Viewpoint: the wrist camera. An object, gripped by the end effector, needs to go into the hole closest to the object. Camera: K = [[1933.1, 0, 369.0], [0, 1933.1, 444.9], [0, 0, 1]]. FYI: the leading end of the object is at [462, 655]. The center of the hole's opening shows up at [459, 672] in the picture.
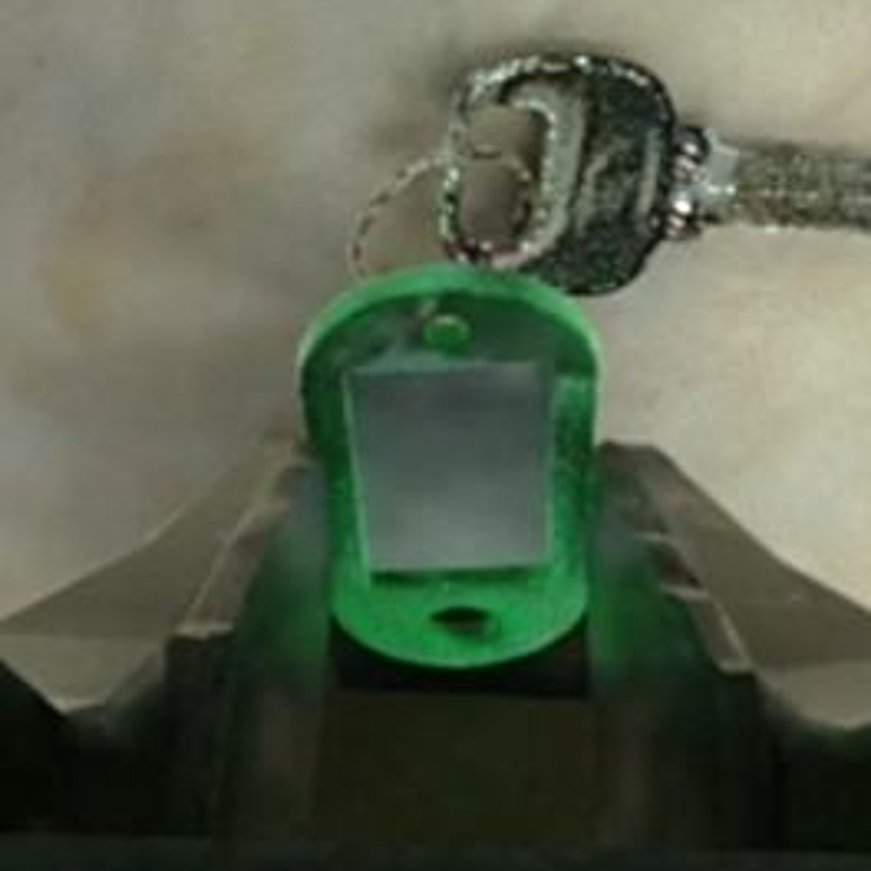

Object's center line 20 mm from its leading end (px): [455, 522]
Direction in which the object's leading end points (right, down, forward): [0.06, 0.62, 0.78]
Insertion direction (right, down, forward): [0.08, 0.55, 0.83]
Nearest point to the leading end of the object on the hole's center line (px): [458, 658]
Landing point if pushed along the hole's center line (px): [463, 669]

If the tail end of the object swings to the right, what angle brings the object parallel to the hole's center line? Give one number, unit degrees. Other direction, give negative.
-1

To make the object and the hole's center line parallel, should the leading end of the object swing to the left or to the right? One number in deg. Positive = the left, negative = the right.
-1

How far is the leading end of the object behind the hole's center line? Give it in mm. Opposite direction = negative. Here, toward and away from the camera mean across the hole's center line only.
0.3

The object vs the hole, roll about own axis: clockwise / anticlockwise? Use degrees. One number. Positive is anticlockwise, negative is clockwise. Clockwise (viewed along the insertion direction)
6

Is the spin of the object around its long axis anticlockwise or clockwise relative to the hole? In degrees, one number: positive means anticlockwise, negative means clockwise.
6

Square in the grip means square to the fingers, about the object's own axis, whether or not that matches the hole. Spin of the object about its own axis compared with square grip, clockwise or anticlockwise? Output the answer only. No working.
Anticlockwise

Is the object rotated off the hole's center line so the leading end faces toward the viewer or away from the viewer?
Toward

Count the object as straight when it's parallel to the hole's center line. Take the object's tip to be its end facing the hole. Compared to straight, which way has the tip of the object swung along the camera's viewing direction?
Toward the camera
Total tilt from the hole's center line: 5°
